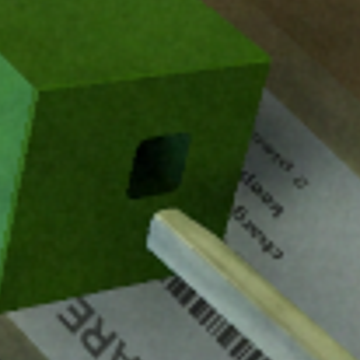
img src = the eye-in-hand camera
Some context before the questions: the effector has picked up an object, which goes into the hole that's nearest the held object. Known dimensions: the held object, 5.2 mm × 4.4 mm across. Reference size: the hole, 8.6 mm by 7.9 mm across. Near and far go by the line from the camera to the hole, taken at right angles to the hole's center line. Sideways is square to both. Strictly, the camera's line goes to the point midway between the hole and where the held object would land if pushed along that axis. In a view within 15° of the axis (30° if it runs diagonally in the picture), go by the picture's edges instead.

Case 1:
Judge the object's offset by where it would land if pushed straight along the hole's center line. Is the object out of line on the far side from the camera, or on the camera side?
On the camera side, 1.9 mm.

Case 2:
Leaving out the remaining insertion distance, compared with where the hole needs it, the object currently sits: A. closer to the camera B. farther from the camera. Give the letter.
A

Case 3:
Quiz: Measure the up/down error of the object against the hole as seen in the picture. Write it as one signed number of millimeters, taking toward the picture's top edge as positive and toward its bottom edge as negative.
-4.8 mm

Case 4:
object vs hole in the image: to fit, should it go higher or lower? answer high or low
high

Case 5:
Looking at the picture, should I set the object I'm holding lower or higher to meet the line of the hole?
higher

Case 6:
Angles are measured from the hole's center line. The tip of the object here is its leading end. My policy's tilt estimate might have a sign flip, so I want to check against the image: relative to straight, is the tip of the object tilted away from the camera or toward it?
The tip is tilted toward the camera.

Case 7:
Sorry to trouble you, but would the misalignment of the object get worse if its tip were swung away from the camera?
No
